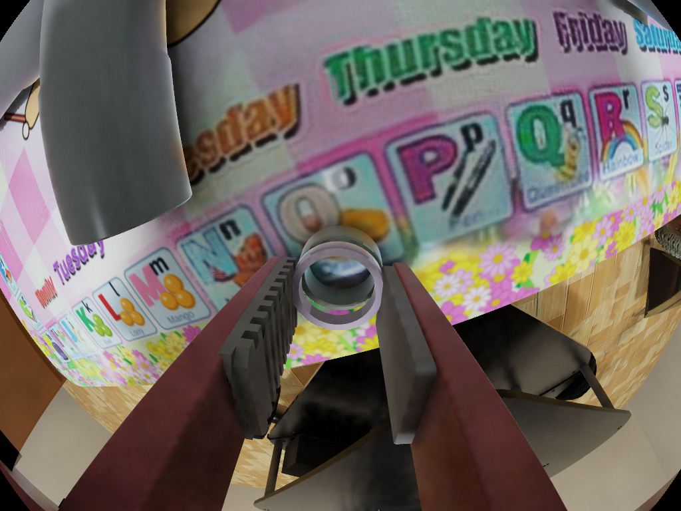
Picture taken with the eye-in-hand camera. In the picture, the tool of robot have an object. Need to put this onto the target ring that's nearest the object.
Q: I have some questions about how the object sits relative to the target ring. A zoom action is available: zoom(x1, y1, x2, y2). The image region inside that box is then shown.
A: zoom(270, 190, 420, 340)
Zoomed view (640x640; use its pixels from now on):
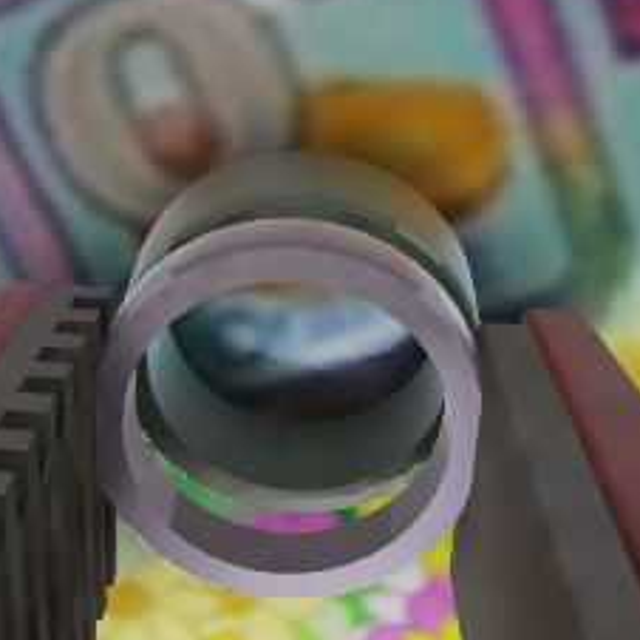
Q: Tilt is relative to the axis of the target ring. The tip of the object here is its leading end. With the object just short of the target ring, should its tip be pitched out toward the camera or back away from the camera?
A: Out toward the camera
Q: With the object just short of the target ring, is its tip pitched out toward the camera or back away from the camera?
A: Back away from the camera
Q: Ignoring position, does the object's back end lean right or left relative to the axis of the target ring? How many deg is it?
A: 0°
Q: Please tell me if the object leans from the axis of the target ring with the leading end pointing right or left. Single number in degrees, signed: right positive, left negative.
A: 0
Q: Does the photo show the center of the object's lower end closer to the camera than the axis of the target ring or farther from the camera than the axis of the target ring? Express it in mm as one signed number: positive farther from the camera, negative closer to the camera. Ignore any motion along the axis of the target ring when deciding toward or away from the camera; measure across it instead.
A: 0
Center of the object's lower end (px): [289, 400]
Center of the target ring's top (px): [297, 370]
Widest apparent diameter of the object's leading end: 382 px
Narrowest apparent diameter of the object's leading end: 342 px
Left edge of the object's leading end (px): [98, 383]
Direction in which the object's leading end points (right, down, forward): [0.03, -0.35, 0.94]
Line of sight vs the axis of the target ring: 32°
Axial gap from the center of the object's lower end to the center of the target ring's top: 4 mm
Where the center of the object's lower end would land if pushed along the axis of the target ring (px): [292, 366]
